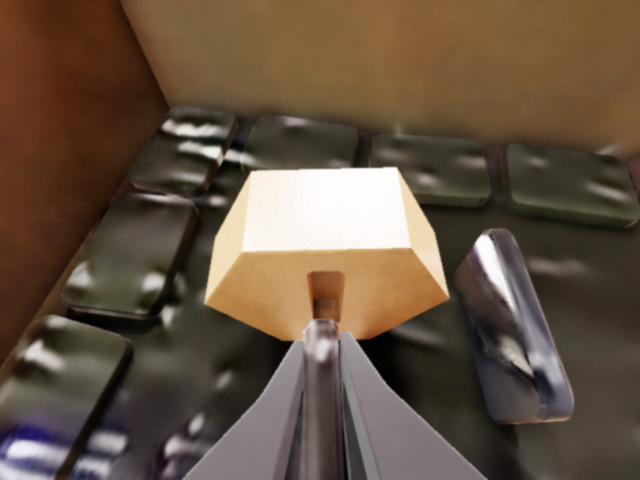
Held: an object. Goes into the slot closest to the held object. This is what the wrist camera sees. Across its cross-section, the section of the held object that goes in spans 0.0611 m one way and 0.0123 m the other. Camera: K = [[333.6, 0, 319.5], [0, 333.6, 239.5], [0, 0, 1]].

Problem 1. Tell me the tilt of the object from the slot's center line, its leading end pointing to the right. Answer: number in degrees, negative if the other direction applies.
0

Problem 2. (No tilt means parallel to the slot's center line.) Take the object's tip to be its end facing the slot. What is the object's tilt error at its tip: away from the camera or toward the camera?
The tip is off by 7° toward the camera.

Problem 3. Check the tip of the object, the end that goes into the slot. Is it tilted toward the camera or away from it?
Toward the camera

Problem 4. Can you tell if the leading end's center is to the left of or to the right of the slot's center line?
left

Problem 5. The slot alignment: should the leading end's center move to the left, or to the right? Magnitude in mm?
right, 2.1 mm

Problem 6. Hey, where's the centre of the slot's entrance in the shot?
x=326, y=302

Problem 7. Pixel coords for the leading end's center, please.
x=322, y=329

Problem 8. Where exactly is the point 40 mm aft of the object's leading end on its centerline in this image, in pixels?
x=324, y=443

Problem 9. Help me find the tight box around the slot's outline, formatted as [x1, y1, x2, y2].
[306, 270, 346, 324]

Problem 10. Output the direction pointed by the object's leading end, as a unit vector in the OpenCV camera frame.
[-0.02, -0.91, 0.41]

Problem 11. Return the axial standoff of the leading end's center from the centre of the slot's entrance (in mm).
12.4 mm

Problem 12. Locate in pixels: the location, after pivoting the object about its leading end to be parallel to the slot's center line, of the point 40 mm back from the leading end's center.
x=324, y=444

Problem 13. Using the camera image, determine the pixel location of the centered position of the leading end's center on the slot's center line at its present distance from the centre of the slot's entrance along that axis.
x=327, y=330

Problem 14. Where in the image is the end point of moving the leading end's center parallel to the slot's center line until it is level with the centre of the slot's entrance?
x=321, y=300
